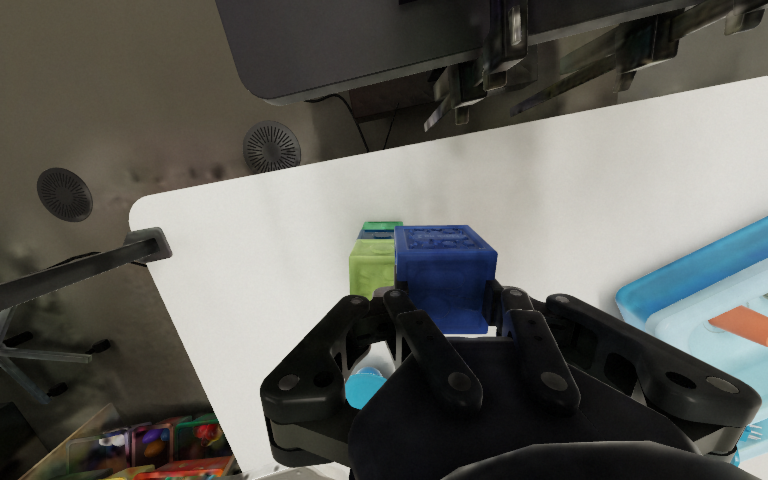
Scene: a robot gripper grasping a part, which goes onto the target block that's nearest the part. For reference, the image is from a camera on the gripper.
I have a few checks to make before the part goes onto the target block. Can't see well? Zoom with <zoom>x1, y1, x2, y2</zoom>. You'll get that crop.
<zoom>310, 110, 590, 390</zoom>
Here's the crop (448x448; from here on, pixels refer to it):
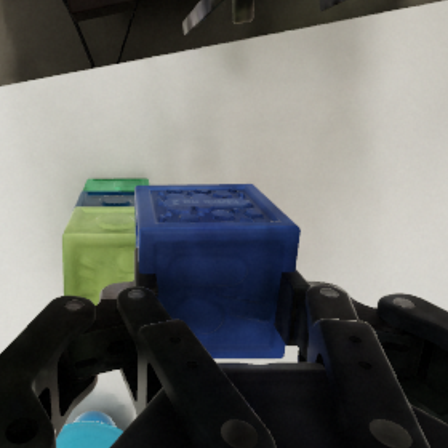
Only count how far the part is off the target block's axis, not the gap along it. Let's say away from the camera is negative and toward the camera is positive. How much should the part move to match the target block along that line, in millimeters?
-23 mm
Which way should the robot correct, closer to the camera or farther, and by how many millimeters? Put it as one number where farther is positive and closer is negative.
+23 mm
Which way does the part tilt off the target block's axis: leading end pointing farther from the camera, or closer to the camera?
Closer
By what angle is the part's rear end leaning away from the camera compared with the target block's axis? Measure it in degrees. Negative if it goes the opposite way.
4.1
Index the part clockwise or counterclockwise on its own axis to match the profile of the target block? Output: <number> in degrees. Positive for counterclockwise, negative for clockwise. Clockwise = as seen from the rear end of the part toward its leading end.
-0.9
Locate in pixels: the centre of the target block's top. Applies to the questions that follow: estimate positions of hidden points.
(114, 283)
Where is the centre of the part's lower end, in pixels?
(192, 237)
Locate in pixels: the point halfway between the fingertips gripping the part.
(202, 265)
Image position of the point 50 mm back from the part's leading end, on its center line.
(213, 293)
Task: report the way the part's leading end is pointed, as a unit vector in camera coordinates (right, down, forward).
[0.02, -0.33, 0.94]
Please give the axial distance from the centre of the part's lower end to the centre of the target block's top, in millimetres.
11 mm
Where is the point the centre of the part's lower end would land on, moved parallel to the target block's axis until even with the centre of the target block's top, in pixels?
(188, 230)
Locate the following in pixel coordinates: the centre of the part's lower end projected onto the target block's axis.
(114, 293)
